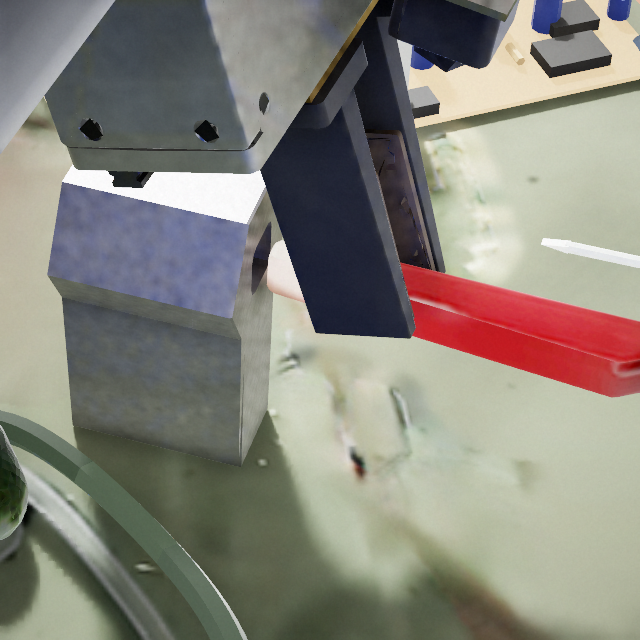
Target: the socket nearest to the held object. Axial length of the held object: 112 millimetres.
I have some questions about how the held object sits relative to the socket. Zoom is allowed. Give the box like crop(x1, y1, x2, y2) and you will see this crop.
crop(180, 100, 470, 390)
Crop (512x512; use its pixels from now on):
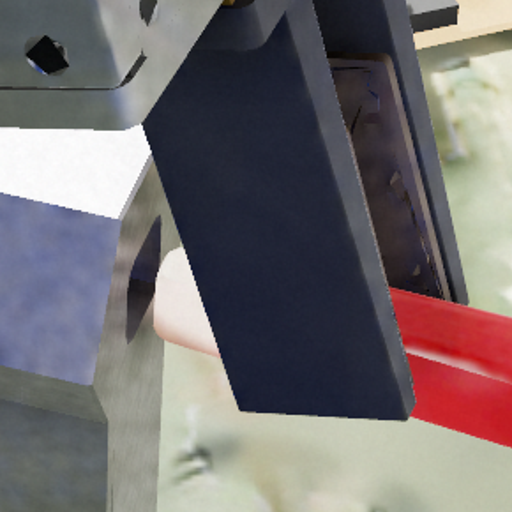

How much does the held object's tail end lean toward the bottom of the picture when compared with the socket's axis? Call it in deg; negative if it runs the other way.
+1

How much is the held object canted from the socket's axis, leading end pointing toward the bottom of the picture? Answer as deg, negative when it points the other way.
-1

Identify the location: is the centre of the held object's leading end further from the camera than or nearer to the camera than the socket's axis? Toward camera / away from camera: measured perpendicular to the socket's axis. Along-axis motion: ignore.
Further

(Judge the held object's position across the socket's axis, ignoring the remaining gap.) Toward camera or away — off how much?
8.9 mm away from the camera.
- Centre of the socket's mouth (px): [143, 279]
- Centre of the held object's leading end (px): [157, 289]
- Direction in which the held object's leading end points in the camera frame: [-0.95, -0.25, 0.18]
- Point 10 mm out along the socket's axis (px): [211, 295]

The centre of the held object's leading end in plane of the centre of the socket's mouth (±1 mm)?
Yes
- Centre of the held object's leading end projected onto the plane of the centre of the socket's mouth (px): [155, 288]
